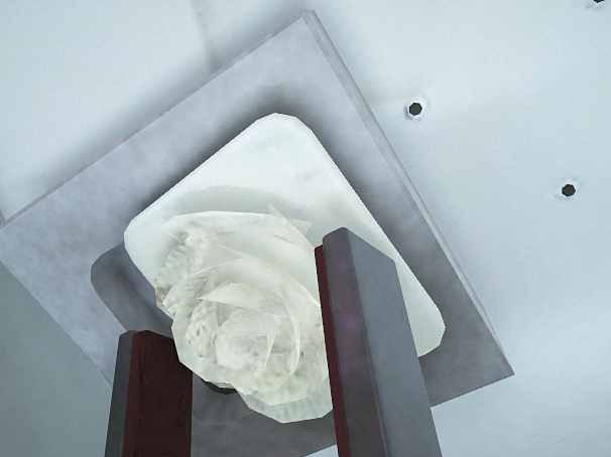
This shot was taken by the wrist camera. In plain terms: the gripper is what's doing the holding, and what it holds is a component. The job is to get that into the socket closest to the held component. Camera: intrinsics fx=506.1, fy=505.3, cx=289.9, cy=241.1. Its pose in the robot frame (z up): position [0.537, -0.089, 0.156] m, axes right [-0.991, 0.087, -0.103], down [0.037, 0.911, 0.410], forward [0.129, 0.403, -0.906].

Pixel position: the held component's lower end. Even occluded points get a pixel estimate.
[272, 280]
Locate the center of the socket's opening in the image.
[229, 312]
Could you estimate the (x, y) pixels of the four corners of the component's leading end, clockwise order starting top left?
[110, 232], [289, 95], [460, 336], [260, 404]
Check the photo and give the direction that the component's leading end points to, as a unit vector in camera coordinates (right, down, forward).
[0.31, -0.48, 0.82]
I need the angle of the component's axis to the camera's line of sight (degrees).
40
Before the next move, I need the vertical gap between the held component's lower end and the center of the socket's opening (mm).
13.7
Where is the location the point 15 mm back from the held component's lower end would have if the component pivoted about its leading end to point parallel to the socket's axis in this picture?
[262, 313]
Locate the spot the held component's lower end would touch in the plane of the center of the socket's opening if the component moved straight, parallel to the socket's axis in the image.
[279, 255]
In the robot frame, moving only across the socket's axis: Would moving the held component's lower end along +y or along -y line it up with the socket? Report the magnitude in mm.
17.2 mm +y
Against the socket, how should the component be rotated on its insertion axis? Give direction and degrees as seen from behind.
Clockwise 4°
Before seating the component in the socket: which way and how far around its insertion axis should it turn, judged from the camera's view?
clockwise 4°
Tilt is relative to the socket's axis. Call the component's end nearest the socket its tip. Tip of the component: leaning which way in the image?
Right
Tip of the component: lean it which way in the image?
Left
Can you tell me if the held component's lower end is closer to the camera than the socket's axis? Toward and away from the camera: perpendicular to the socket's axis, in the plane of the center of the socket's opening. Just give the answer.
Yes
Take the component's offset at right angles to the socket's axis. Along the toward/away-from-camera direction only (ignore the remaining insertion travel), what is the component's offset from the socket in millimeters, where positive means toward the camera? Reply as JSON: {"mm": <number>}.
{"mm": 22.1}
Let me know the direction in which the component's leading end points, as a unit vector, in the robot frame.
[-0.22, -0.08, -0.97]
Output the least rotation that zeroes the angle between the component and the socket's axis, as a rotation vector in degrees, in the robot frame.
[5, -13, 0]
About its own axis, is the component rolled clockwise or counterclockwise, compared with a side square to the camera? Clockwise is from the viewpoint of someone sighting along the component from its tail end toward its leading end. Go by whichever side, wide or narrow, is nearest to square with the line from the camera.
Clockwise
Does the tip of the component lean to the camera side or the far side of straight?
It leans to the camera side, by 9°.
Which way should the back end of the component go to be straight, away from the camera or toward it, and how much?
Toward the camera, 9 degrees.
